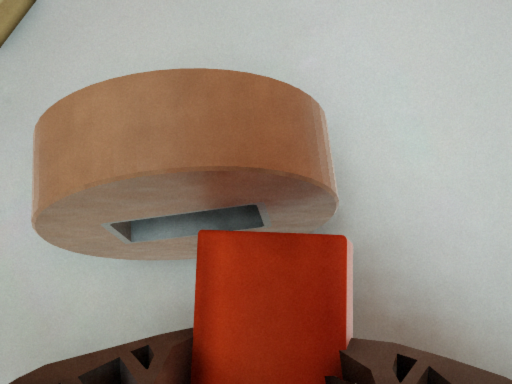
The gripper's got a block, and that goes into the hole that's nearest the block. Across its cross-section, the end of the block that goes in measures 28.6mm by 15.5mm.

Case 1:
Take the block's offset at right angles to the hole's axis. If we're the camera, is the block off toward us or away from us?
toward us
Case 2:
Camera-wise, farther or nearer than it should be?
Nearer
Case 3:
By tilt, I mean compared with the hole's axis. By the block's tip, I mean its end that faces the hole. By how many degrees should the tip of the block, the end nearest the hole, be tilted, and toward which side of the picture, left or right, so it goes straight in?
7.8° to the left
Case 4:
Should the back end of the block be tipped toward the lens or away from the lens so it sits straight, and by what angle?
Toward the lens, 9.3°
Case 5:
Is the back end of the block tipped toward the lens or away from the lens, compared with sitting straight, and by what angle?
Away from the lens, 9.3°
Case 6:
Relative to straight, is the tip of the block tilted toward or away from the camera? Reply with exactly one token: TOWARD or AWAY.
TOWARD
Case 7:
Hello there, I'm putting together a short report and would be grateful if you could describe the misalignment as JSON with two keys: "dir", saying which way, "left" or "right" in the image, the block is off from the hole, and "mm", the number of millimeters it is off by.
{"dir": "right", "mm": 18}
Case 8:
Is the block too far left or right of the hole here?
right
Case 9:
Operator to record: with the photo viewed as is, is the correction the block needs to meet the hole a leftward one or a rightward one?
Leftward
